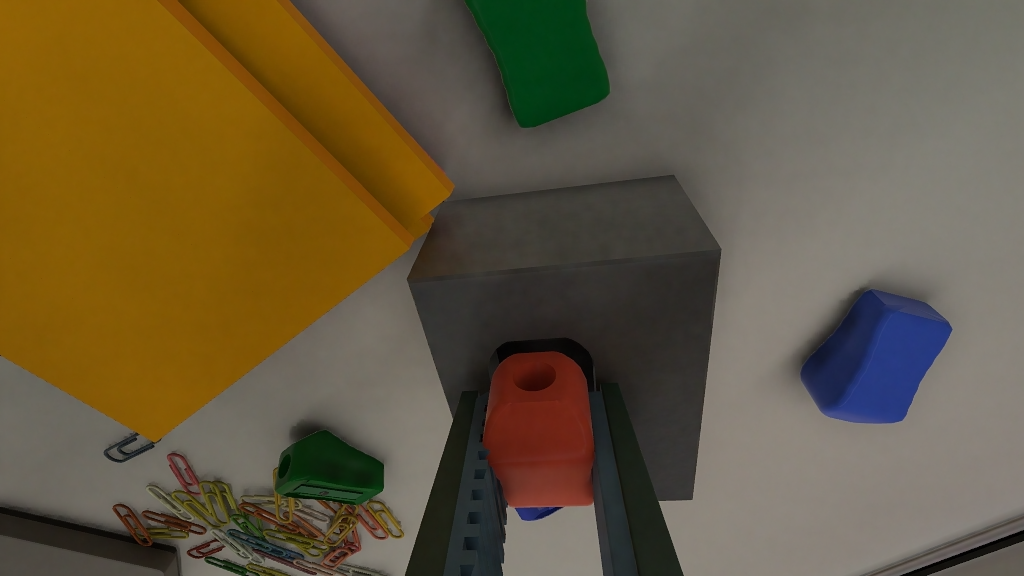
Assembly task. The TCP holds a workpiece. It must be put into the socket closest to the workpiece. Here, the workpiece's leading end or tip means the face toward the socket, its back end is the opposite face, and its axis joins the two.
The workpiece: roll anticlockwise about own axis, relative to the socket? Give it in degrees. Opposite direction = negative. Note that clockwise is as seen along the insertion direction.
-1

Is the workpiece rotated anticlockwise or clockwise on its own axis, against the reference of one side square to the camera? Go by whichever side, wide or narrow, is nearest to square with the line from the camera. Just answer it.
Anticlockwise

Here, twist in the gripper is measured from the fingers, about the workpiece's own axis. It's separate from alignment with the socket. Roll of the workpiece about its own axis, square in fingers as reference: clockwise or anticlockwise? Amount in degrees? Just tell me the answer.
Anticlockwise, 1 deg

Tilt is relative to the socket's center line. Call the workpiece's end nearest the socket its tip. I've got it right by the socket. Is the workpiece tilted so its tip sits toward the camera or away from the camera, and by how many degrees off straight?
Tip away from the camera, 3°

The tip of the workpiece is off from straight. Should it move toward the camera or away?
toward

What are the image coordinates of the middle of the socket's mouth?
(546, 404)

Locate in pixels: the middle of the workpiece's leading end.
(543, 415)

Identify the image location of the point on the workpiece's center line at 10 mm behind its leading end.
(543, 454)

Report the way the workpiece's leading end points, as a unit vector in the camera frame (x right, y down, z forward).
[0.06, -0.51, 0.86]

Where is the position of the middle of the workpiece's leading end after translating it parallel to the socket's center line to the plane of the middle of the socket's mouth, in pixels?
(543, 405)

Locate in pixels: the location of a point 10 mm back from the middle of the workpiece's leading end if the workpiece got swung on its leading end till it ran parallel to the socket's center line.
(542, 456)

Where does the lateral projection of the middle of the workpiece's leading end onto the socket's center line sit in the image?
(546, 414)
